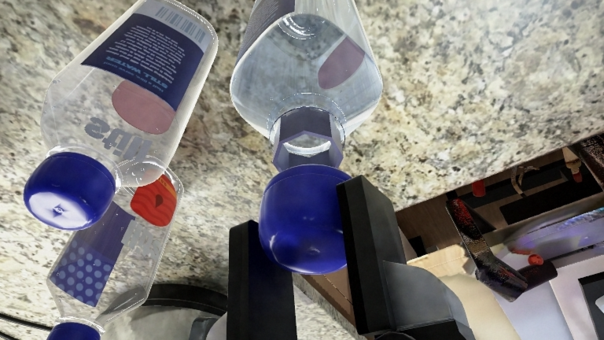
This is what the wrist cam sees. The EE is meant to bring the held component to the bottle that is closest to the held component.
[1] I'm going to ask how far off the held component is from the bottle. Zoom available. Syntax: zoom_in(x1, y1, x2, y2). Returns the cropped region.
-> zoom_in(190, 50, 450, 310)
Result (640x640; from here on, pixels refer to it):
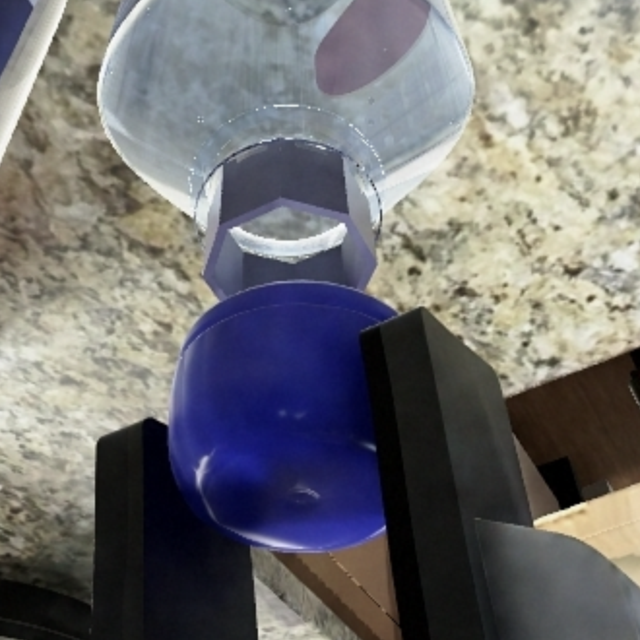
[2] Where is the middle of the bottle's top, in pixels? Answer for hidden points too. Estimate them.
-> (289, 270)
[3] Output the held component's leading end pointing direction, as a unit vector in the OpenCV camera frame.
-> [0.03, -0.72, 0.69]
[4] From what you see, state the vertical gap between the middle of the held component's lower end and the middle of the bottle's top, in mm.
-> 24.4
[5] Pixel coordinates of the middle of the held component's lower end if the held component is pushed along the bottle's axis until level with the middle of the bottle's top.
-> (298, 245)
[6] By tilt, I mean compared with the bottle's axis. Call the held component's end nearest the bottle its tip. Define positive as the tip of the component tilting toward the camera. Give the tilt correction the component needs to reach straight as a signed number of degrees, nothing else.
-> -6
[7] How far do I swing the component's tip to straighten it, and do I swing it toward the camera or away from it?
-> 6°, away from the camera
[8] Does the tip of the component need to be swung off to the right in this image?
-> No.
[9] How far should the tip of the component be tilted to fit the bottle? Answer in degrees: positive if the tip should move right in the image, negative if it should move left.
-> -2°
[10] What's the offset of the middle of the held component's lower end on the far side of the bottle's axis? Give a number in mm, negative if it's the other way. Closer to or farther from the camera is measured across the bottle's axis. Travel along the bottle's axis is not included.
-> -4.8
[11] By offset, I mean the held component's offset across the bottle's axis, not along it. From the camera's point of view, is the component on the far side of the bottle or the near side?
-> The near side
